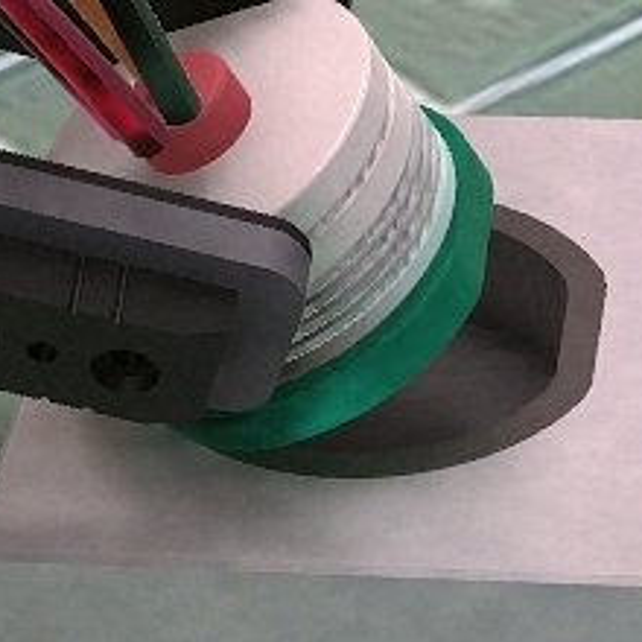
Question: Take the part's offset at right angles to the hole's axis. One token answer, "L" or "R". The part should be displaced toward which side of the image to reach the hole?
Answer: R
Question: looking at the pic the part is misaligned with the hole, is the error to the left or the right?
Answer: to the left
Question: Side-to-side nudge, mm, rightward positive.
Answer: 5 mm
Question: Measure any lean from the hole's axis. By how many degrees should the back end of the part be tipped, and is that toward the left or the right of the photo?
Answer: 25°, toward the right.
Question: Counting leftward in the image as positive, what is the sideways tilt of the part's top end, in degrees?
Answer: 25°
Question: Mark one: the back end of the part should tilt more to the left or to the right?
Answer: right
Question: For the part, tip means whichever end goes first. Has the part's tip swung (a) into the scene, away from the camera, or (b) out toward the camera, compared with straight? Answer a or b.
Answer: a
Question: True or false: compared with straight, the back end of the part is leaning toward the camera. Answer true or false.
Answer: true
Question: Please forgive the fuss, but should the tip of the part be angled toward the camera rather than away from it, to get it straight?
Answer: Yes
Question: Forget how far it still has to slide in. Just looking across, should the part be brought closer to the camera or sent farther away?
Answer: farther away
